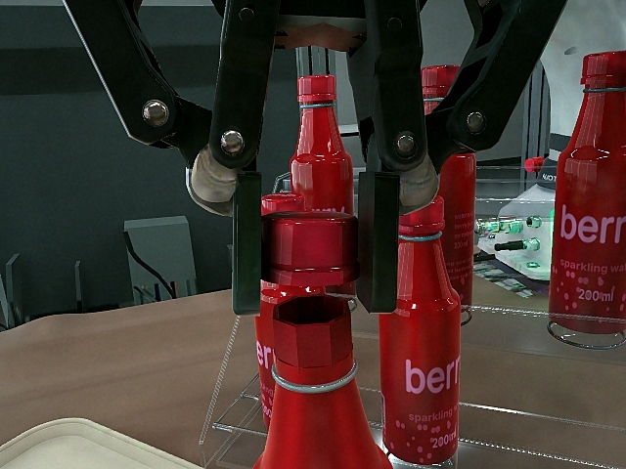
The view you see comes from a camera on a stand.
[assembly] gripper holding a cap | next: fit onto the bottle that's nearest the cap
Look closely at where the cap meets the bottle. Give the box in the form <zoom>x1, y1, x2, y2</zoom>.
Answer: <zoom>230, 180, 400, 350</zoom>
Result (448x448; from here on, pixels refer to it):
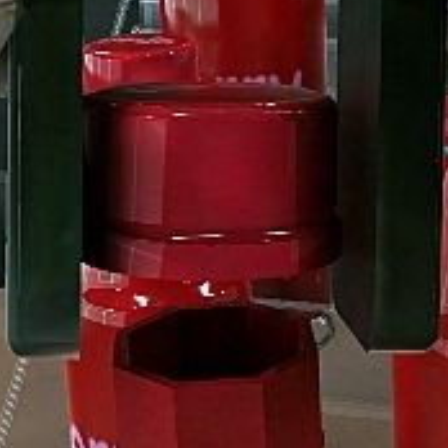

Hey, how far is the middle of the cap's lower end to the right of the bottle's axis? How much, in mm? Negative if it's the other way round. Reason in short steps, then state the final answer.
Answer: Lower end at (207, 250), bottle at (214, 341)
Gap along the axis ≈ 11.0 mm
Pushed straight on, it lands at (213, 343)
Its miss has a component of 1.0 px to the left
Scale that way ≈ 8.96 px/mm
Offset = 1.0 / 8.96 = 0.1 mm
Final answer: -0.1

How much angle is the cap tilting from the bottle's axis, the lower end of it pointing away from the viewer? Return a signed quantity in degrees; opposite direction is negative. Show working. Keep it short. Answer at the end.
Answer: If it were straight, the cap would be seen about 70° from end-on
It's seen about 78° from end-on
Its top leans 78 - 70 = 8° away from the viewer, so its lower end points toward the viewer
Final answer: -8

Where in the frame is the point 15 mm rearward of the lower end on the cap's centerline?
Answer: (207, 113)

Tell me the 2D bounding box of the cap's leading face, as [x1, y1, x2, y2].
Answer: [73, 225, 340, 280]

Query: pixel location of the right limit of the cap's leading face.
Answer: (340, 250)

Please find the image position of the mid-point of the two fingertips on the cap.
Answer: (206, 322)

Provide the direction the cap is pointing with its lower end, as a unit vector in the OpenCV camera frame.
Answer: [-0.01, 0.99, 0.12]
